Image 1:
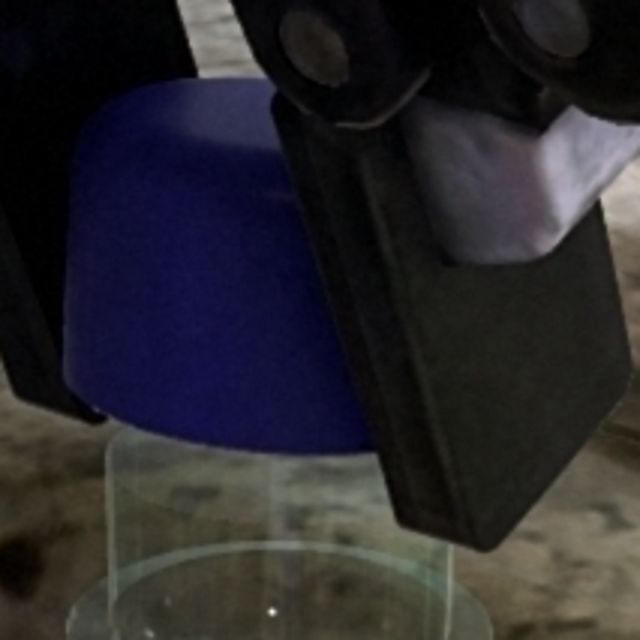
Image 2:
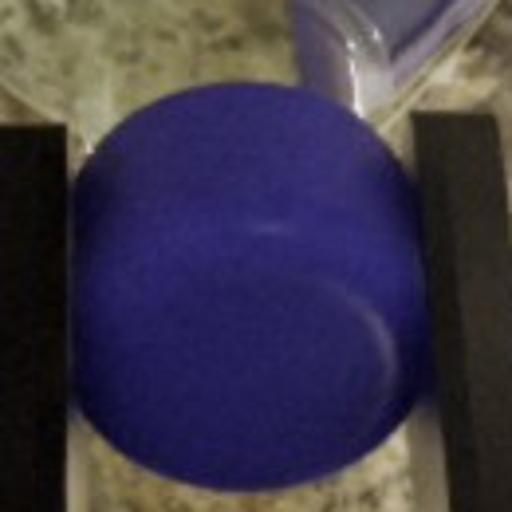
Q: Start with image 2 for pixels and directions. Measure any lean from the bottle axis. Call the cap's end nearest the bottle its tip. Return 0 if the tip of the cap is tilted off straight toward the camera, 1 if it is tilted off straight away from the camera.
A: 1
